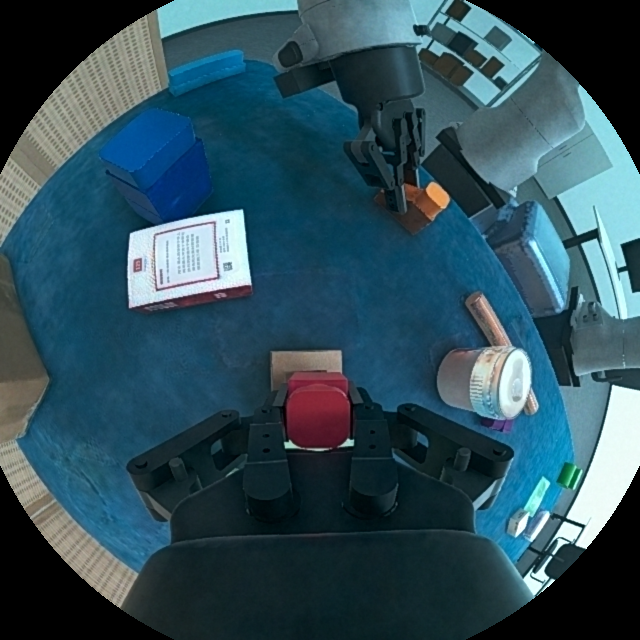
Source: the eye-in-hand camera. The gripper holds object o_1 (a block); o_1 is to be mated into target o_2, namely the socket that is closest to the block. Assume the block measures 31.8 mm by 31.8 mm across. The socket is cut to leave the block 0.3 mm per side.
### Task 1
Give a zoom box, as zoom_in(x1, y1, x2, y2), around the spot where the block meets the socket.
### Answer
zoom_in(250, 330, 380, 460)
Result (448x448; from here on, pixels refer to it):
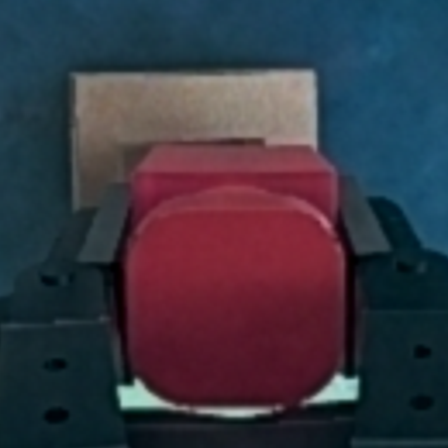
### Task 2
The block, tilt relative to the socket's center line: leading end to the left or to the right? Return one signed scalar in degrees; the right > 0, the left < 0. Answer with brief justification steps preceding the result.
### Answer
Leading end at (234, 223)
50 mm back along its center line: (234, 294)
If it were straight, that would be at (312, 287)
The difference has a component of 75.7 px to the left
At about 6.85 px/mm, that's 75.7 / 6.85 = 11.1 mm
Its back end leans asin(11.1 / 50) = 13° that way, so its leading end points to the right
Final answer: 13
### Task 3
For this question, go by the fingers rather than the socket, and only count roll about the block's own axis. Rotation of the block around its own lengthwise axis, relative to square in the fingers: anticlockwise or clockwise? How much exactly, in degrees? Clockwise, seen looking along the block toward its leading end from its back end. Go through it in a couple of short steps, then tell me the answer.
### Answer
Across its leading end, its midline runs from (154, 223) to (313, 222)
Square in the fingers, that would run from (154, 225) to (313, 220)
So it's rolled about 2° clockwise
Final answer: 2° clockwise
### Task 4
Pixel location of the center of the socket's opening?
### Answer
(193, 214)
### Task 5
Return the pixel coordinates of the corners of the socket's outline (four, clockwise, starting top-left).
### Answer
(115, 143), (263, 137), (267, 280), (121, 290)
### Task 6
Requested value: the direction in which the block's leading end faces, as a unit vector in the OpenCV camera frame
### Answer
[-0.01, 0.11, 0.99]
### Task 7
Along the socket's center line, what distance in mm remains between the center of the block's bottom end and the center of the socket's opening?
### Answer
Hard to tell when looking along the axis: about 5 to 24 mm. A side view would help.
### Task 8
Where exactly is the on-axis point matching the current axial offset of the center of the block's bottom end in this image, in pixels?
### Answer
(207, 228)
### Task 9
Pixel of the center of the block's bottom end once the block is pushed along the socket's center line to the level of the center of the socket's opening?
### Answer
(217, 210)
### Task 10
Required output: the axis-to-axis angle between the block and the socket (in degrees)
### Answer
13
